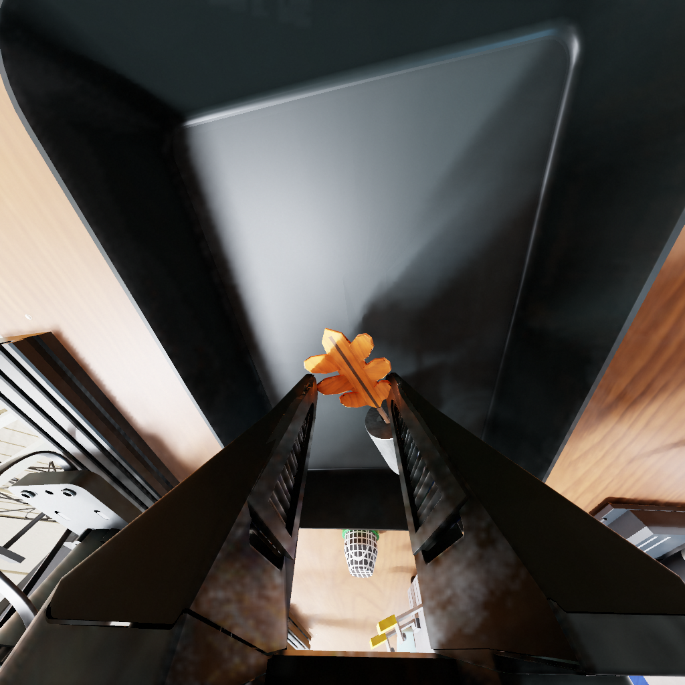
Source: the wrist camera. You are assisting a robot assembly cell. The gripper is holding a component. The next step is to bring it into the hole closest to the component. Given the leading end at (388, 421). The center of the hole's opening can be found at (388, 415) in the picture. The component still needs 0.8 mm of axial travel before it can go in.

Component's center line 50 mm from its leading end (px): (342, 354)
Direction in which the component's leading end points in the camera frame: [0.50, 0.76, 0.40]
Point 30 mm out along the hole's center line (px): (367, 376)
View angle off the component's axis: 41°
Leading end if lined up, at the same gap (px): (387, 414)
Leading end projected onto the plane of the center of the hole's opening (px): (389, 422)
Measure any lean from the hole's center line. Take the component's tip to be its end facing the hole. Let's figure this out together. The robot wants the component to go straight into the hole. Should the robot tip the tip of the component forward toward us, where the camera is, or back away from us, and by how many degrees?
Forward toward us, 2 degrees.
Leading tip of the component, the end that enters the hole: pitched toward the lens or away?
Away
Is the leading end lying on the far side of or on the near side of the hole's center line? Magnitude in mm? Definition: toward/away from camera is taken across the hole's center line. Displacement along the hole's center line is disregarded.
Near side, 5 mm
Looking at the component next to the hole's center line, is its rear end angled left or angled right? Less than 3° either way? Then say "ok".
Left
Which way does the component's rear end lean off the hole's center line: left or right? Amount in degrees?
Left, 4°
